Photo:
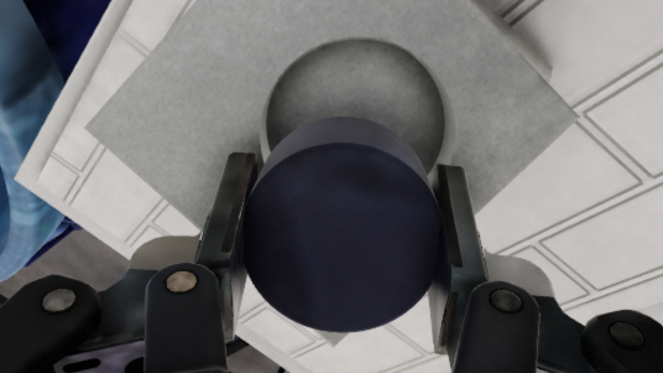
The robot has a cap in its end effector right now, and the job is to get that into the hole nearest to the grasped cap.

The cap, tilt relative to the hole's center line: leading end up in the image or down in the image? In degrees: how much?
up, 3°
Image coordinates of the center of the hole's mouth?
(357, 137)
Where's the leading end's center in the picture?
(343, 200)
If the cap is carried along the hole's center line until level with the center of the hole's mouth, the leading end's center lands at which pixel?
(342, 198)
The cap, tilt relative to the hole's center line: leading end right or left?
right
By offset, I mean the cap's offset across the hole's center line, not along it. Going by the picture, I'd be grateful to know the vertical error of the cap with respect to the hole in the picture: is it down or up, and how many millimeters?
Down, 15.5 mm
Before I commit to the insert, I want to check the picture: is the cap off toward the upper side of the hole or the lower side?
It's off toward the lower side in the picture.
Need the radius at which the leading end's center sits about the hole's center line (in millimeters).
15.9 mm
